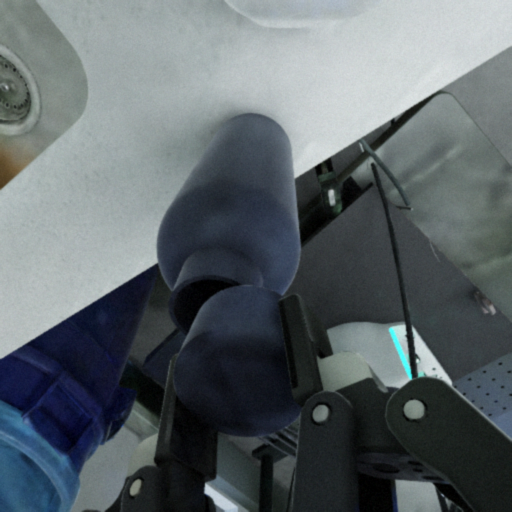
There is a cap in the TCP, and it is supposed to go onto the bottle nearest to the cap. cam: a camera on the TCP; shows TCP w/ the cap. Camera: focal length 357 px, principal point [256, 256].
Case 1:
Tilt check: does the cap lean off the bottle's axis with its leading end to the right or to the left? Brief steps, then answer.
Leading end at [250, 334]
20 mm back along its center line: [243, 371]
If it were straight, that would be at [246, 379]
The difference has a component of 4.1 px to the left
At about 3.09 px/mm, that's 4.1 / 3.09 = 1.3 mm
Its tail end leans asin(1.3 / 20) = 4° that way, so its leading end points to the right
Answer: Right
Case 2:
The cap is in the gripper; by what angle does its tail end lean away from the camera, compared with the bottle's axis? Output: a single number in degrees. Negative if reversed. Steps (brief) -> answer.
If it were straight, the cap would be seen about 45° from end-on
It's seen about 35° from end-on
Its tail end leans 45 - 35 = 10° nearer to the camera, so its leading end points further from the camera
Answer: -10
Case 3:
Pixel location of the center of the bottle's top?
[214, 312]
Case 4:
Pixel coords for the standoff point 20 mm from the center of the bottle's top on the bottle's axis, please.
[205, 351]
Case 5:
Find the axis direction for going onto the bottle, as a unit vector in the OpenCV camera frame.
[0.06, -0.53, 0.85]
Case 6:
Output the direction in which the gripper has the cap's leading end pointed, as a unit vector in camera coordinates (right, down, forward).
[0.10, -0.38, 0.92]
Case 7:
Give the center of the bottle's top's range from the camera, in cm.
14.4 cm
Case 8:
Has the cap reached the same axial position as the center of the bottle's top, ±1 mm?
No
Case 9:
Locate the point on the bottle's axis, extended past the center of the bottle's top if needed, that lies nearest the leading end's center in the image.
[210, 329]
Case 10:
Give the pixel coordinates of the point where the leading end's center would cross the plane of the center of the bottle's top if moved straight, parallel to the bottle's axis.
[252, 317]
